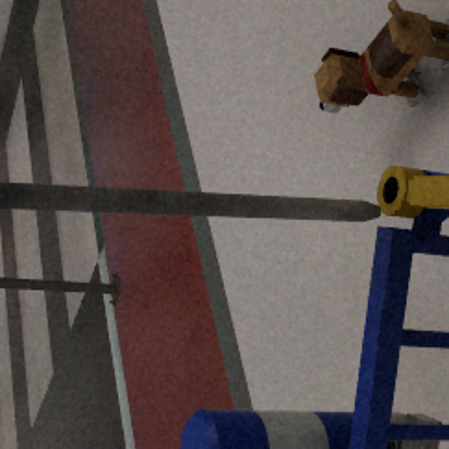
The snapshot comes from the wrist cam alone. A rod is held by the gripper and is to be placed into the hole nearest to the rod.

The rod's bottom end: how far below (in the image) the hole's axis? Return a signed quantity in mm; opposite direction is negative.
6.3
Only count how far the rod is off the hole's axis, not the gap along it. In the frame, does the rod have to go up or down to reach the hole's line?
It has to go up in the frame.
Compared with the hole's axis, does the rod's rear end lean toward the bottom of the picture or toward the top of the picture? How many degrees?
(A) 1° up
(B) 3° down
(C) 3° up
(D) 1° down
B
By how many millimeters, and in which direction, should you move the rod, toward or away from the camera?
1.9 mm toward the camera
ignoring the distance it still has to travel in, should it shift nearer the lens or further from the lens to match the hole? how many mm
nearer the lens, 1.9 mm
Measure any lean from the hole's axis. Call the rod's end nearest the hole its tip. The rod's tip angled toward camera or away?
away
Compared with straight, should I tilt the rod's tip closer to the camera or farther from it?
Closer to the camera.
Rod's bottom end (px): [377, 211]
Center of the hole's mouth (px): [390, 190]
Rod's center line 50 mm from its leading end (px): [220, 205]
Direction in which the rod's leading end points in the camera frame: [0.88, -0.03, 0.47]
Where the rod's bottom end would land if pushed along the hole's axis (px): [383, 212]
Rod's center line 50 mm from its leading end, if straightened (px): [213, 192]
